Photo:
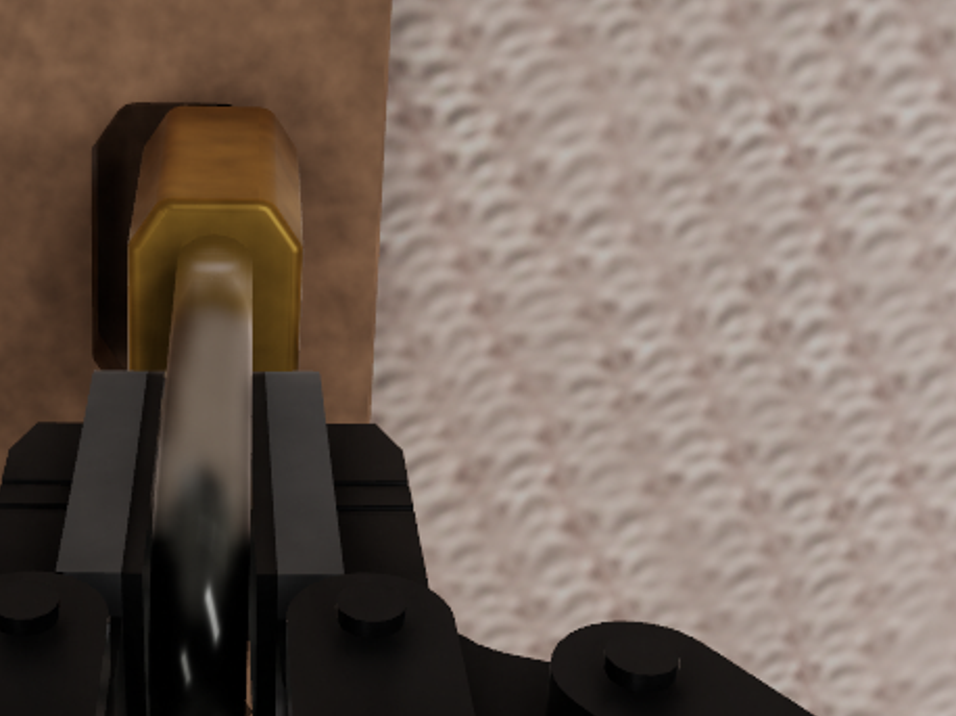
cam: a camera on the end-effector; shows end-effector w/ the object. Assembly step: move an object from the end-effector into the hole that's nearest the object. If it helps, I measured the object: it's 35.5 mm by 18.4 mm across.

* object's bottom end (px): [218, 243]
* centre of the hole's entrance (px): [178, 257]
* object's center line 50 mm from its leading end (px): [209, 439]
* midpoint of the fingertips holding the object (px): [206, 496]
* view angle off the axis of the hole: 16.6°
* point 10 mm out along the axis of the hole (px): [176, 281]
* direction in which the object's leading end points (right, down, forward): [0.05, -0.46, 0.89]
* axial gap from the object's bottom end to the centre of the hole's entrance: 2.6 mm
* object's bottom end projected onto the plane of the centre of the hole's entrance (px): [218, 237]

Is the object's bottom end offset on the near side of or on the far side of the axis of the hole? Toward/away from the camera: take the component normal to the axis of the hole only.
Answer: near side

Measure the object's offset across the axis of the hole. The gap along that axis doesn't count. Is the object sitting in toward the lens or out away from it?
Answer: in

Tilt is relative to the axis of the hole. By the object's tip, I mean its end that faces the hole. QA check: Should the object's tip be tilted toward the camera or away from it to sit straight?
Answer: The tip should be tilted 6.4° away from the camera.

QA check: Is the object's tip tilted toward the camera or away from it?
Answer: The tip is tilted 6.4° toward the camera.

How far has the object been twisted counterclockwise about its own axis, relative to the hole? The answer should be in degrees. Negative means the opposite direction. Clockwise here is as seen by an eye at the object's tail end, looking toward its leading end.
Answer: 0.0

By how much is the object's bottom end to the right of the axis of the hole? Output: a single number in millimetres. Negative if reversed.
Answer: 4.8
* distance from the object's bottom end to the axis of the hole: 5.6 mm
